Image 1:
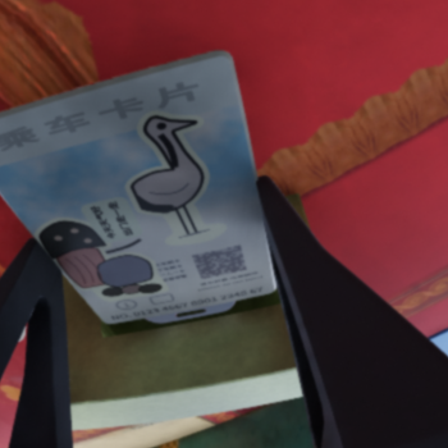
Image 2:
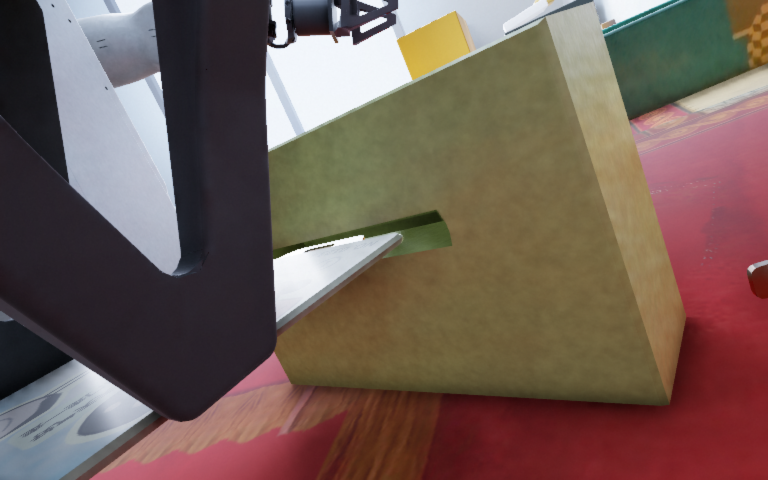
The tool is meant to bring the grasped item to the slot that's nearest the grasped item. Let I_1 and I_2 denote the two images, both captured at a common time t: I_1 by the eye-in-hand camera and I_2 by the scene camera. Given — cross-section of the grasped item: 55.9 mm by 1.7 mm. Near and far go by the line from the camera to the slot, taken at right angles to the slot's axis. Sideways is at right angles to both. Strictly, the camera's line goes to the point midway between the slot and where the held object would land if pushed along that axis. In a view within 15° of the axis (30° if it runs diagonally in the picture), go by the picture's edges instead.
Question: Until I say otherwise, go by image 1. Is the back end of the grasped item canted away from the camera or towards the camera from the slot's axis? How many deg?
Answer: Towards, 2°
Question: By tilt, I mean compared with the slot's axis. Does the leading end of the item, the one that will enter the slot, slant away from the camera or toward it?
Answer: away
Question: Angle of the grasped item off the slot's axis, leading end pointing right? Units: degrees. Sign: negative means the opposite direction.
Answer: 1
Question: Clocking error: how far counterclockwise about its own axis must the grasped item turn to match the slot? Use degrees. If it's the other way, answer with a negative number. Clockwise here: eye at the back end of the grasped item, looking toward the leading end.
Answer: 0
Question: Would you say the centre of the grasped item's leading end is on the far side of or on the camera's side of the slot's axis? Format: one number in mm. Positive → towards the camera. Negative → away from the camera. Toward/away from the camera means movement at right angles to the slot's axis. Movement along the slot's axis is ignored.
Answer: 2
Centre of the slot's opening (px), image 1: (189, 312)
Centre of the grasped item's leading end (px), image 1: (193, 316)
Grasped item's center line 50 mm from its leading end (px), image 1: (150, 230)
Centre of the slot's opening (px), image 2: (336, 250)
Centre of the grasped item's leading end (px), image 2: (328, 243)
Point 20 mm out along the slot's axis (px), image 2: (274, 295)
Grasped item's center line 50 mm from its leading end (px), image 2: (122, 373)
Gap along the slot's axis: 0 mm
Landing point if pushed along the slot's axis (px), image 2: (329, 243)
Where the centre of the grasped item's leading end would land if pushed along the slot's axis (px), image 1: (193, 317)
